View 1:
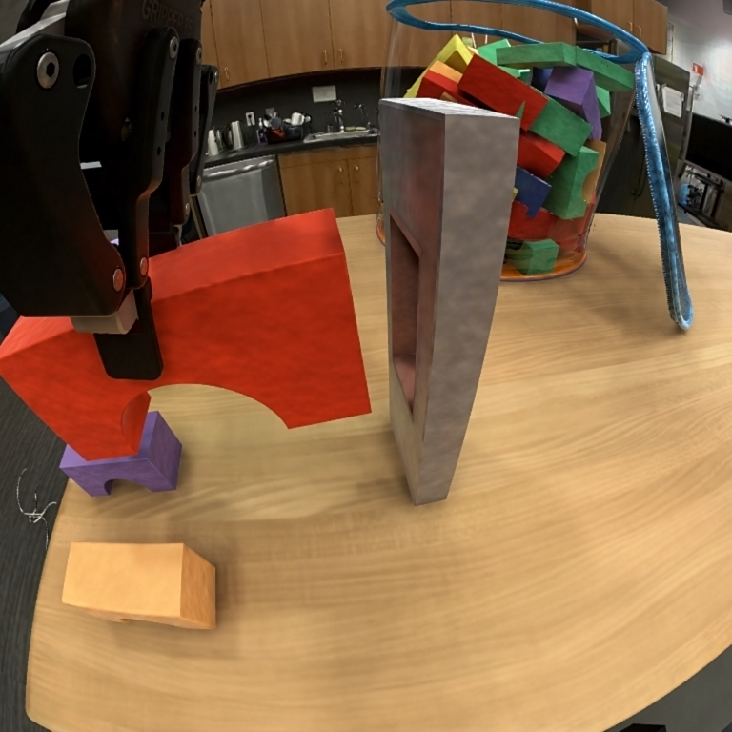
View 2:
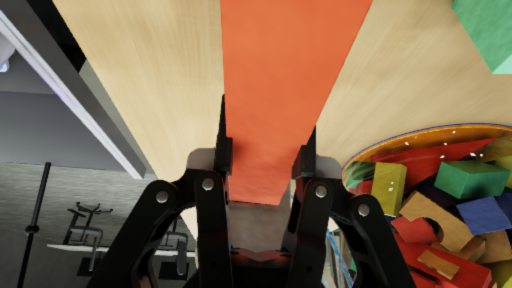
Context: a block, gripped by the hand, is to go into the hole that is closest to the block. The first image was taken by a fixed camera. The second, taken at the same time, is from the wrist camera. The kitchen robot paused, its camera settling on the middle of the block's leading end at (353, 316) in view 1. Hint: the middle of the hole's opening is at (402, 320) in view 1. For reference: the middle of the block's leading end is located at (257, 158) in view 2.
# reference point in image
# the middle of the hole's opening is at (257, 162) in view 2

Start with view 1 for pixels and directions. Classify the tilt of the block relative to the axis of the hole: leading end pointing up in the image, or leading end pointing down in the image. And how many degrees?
Up, 2°

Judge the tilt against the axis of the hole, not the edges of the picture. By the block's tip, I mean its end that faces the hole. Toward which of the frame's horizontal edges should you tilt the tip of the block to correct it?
Toward the bottom edge

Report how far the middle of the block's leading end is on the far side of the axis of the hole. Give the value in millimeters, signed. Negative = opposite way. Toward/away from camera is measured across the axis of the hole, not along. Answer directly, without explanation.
-4.1

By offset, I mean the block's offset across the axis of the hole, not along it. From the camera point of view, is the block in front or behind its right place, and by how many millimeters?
In front, 4.1 mm

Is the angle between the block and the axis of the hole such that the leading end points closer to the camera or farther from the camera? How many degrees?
Closer, 2°

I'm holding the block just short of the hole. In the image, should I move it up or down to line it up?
down

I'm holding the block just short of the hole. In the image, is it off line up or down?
up

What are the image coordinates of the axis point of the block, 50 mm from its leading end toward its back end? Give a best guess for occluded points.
(226, 343)

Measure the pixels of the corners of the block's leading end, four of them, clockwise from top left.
(332, 206), (345, 252), (372, 413), (358, 353)

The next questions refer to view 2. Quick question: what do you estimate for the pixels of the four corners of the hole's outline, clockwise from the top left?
(240, 125), (278, 129), (277, 205), (231, 201)

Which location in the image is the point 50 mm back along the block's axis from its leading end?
(264, 121)

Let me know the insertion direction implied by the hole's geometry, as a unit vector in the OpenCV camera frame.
[-0.06, 0.49, 0.87]

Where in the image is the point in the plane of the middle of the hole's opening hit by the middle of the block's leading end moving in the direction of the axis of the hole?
(256, 168)

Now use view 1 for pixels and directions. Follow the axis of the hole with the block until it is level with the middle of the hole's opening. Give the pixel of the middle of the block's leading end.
(403, 308)
